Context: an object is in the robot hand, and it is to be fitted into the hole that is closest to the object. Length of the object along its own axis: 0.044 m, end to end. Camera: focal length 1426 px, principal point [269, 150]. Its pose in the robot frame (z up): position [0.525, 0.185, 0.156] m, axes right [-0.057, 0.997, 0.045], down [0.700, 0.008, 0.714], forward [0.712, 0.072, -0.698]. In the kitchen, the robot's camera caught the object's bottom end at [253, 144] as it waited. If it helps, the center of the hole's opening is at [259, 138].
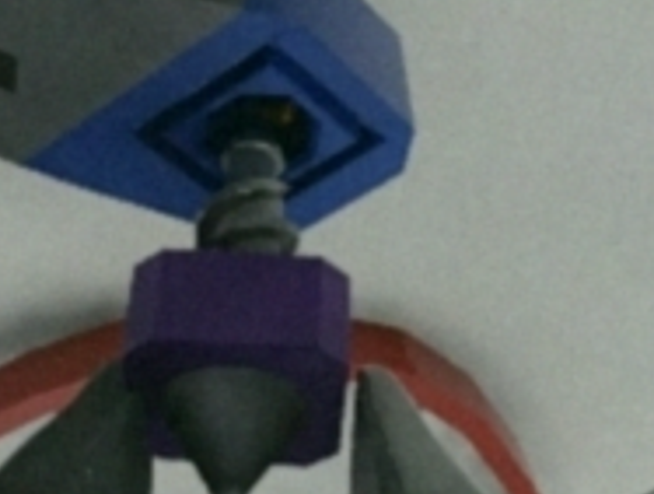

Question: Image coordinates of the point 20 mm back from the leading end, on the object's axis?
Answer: [243, 289]

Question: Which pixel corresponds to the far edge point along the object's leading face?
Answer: [254, 163]

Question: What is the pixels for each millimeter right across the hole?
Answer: 9.0

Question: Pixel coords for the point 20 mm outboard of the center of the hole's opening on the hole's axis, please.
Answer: [266, 278]

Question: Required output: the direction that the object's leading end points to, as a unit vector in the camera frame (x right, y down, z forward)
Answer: [0.05, -0.74, 0.68]

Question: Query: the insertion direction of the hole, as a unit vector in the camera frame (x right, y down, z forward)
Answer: [-0.04, -0.71, 0.70]

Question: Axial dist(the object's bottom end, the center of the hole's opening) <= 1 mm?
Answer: Yes

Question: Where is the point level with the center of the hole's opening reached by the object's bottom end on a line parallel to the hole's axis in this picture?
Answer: [253, 141]

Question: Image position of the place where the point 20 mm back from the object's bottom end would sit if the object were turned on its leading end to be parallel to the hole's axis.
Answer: [261, 285]

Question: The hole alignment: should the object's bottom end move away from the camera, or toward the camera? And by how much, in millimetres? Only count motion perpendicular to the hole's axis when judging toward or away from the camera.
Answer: 0.5 mm toward

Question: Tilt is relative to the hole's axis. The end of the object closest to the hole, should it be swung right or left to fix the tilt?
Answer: It should be swung left.

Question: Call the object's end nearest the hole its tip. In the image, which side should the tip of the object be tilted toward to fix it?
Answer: Left

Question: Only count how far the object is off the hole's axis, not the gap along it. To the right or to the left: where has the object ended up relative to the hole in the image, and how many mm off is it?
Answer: To the left, 0.6 mm

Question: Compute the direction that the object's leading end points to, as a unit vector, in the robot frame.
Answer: [-0.04, 0.09, -1.00]

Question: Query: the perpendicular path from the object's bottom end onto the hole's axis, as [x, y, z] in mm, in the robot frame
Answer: [-0.6, 0.6, 0.0]

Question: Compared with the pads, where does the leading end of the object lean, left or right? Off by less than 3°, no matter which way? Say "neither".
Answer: neither
